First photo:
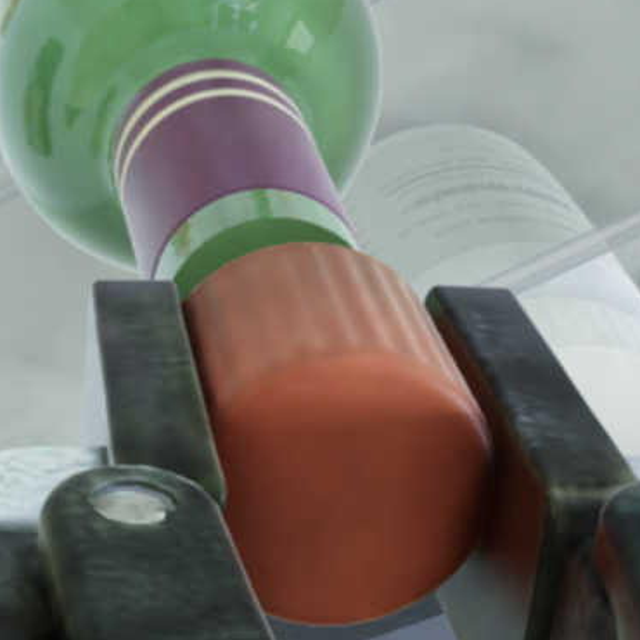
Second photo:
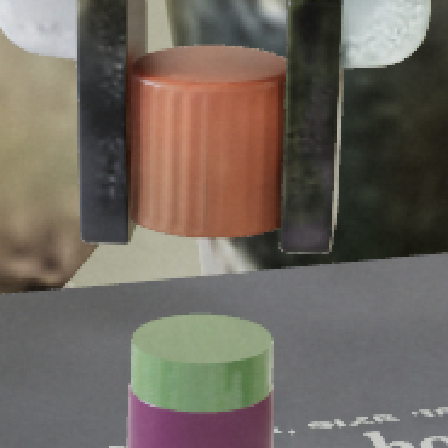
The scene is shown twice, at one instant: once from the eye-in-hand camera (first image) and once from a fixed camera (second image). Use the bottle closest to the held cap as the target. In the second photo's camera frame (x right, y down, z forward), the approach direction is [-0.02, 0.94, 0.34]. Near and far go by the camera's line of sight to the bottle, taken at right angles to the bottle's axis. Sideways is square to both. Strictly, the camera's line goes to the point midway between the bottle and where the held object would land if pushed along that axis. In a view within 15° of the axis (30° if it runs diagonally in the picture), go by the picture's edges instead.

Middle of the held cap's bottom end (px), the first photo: (295, 373)
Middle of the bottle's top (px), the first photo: (269, 320)
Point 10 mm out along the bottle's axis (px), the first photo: (285, 364)
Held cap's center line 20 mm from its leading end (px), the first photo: (337, 488)
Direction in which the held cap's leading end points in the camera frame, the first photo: [-0.01, -0.44, 0.90]
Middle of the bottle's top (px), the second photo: (202, 337)
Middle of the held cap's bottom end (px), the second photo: (210, 213)
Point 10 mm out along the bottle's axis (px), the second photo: (203, 273)
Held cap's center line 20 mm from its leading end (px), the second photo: (213, 76)
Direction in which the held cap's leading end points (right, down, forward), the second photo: [-0.02, 0.94, 0.34]
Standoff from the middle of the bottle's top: 20.4 mm
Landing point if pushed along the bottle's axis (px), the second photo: (207, 348)
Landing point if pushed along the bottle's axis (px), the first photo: (261, 280)
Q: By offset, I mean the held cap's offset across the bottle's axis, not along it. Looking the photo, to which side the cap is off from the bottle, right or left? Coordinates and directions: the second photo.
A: Right
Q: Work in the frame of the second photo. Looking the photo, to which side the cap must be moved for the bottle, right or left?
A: Left
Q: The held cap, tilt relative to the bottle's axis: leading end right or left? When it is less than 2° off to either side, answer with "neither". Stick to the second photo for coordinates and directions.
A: neither
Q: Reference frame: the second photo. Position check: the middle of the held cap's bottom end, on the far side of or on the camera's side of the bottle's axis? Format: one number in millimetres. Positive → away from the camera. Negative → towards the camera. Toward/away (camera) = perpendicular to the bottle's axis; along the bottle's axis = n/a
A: -4.1
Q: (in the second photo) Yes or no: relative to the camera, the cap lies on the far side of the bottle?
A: No
